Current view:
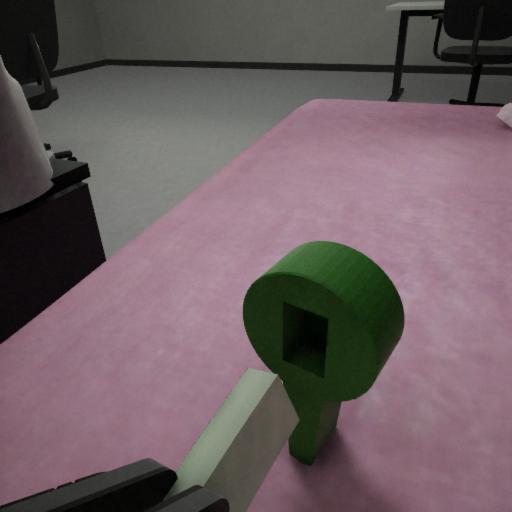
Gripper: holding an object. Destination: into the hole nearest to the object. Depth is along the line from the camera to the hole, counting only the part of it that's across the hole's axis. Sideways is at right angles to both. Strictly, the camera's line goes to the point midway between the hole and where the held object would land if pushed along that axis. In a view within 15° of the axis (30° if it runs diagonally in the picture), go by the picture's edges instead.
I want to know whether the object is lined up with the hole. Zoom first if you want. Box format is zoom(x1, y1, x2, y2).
zoom(150, 222, 440, 512)
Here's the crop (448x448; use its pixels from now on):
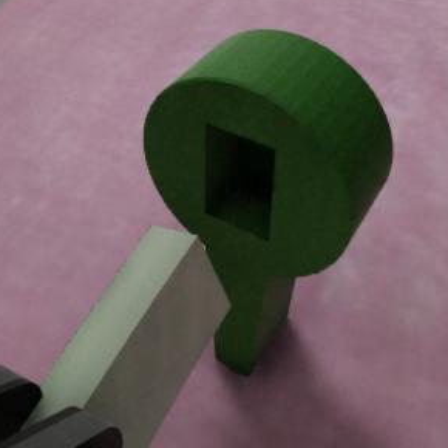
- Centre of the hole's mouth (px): (237,183)
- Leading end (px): (191,265)
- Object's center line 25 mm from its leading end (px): (115,395)
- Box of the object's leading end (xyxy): [151, 224, 231, 305]
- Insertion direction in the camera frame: [0.57, -0.44, 0.70]
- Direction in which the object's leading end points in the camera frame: [0.50, -0.61, 0.62]
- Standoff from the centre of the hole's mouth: 21.3 mm
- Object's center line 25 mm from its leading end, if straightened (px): (102,374)
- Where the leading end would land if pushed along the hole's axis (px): (249,195)

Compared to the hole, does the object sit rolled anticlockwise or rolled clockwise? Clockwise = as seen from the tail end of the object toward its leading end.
Anticlockwise

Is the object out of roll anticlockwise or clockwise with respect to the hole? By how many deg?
Anticlockwise, 15°

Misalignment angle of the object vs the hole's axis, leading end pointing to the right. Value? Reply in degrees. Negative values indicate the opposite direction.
-8

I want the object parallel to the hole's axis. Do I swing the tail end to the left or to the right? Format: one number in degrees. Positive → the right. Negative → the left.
-8

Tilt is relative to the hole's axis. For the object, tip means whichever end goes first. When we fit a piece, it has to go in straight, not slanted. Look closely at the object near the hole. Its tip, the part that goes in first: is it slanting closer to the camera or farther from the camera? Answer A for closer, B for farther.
A

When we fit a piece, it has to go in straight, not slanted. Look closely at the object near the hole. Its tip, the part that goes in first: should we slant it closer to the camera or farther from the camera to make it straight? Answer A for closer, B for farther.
B
